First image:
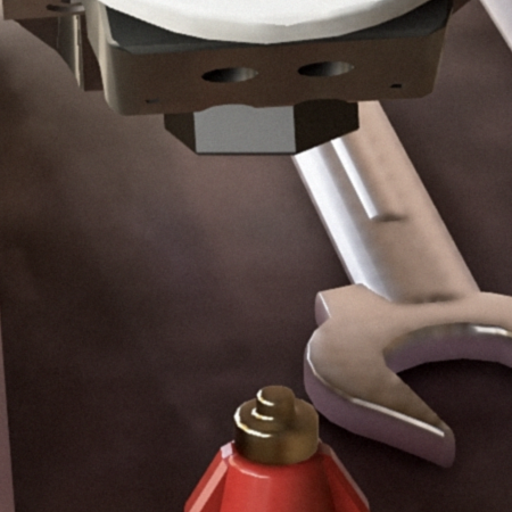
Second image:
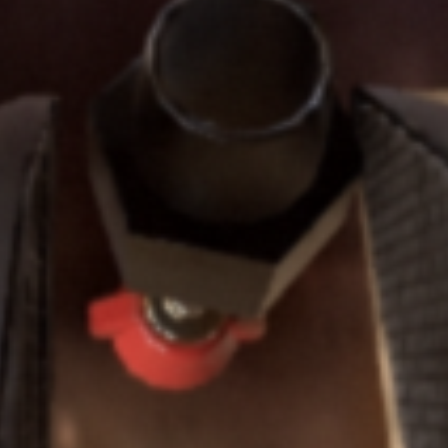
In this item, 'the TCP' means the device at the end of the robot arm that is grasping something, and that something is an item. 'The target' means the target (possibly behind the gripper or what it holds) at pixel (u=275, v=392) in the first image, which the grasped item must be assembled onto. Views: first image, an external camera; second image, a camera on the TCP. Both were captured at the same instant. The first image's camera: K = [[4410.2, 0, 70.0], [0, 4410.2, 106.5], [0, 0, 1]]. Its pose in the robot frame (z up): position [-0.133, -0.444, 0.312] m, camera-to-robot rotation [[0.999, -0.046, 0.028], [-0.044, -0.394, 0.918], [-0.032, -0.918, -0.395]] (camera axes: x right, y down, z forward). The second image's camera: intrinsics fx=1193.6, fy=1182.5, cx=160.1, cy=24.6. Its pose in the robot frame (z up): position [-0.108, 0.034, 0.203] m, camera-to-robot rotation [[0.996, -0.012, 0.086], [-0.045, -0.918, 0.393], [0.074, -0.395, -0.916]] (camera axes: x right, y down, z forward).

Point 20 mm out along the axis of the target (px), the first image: (273, 251)
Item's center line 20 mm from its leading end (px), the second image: (230, 113)
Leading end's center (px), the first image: (261, 131)
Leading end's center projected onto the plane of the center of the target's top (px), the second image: (180, 274)

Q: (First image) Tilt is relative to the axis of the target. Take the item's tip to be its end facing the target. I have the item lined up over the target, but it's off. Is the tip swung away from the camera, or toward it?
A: Toward the camera.

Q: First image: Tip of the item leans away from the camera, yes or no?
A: No
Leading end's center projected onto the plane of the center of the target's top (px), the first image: (265, 384)
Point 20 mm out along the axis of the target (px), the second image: (207, 260)

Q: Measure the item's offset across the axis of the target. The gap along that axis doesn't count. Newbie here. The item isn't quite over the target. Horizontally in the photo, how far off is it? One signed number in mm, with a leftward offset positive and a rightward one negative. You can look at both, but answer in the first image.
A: +1.2 mm

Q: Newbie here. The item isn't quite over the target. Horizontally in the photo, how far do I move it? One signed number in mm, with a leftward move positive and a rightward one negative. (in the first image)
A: -1.2 mm
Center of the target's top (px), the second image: (189, 294)

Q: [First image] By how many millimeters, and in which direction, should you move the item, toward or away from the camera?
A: 2.4 mm toward the camera

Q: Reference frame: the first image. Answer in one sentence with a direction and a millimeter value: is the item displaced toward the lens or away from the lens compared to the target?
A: It is displaced 2.4 mm away from the lens.
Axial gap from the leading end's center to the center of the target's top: 35.8 mm
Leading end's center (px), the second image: (212, 202)

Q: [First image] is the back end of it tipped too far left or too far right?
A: left
